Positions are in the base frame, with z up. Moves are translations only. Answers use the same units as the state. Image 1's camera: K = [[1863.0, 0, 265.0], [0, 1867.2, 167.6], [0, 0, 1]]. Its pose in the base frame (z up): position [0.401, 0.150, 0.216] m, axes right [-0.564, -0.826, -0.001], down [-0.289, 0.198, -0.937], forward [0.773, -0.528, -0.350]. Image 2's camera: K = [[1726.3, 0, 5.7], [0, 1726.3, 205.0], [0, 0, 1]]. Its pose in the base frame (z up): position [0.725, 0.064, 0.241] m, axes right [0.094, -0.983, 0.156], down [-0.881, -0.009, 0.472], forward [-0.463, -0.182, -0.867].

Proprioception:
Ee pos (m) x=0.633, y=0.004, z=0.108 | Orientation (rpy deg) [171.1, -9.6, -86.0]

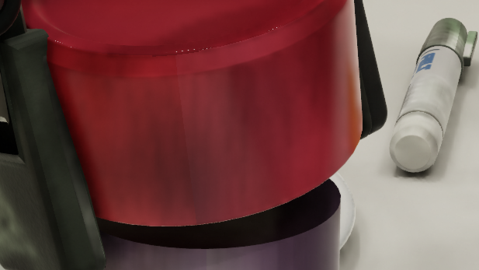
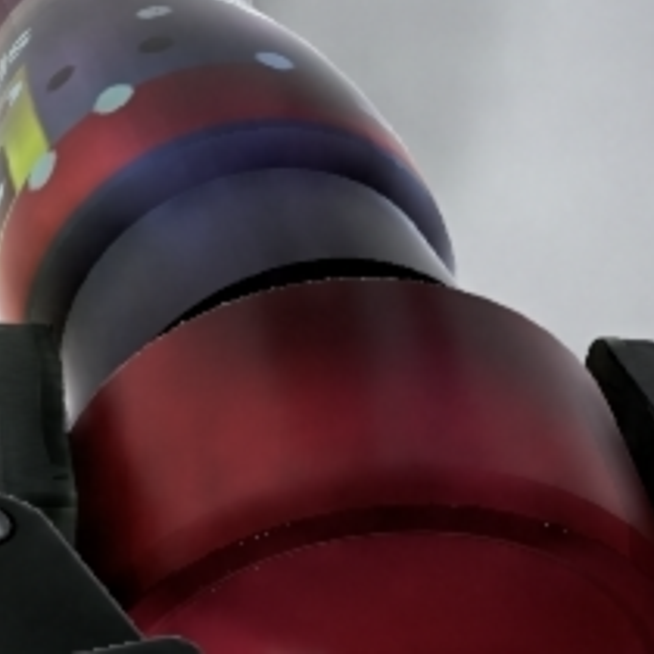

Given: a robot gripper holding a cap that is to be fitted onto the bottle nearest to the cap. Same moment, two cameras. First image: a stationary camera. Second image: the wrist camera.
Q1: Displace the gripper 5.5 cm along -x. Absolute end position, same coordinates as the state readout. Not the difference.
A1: x=0.578, y=0.004, z=0.108
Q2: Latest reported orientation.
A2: [171.1, -9.6, -86.0]
